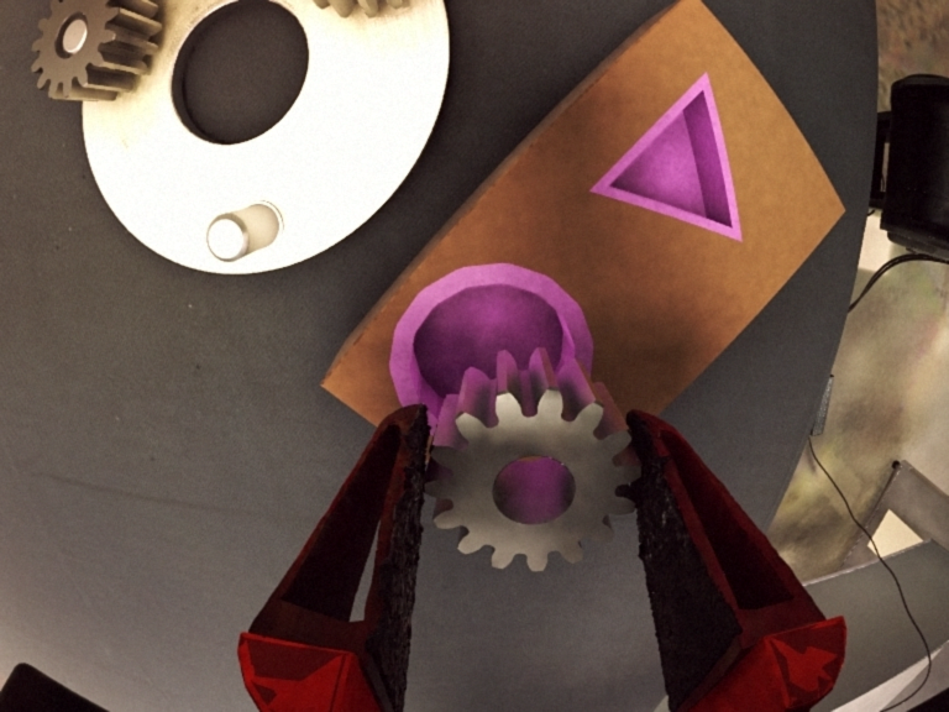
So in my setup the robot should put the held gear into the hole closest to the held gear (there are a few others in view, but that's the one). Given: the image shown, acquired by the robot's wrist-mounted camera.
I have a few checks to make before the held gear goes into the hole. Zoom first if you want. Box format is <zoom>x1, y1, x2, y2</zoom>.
<zoom>340, 190, 730, 580</zoom>
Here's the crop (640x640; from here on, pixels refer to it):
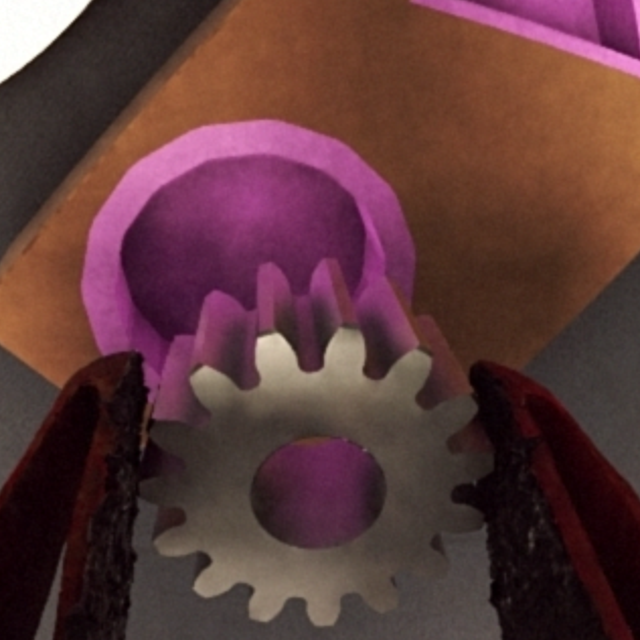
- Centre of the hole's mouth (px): (251, 287)
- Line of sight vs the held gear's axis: 27°
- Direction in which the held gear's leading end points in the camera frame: [0.05, -0.29, 0.96]
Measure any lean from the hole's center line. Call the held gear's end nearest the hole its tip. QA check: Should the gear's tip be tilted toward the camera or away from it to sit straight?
The tip should be tilted 7° toward the camera.
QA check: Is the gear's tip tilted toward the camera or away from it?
The tip is tilted 7° away from the camera.
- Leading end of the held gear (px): (307, 398)
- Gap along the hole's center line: 24.4 mm
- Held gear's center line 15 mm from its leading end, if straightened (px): (324, 460)
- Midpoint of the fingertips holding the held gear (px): (307, 401)
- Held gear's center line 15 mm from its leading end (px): (313, 450)
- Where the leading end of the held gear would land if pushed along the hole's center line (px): (287, 323)
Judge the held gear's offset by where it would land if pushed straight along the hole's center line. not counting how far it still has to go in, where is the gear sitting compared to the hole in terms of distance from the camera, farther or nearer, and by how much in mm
farther, 8.1 mm
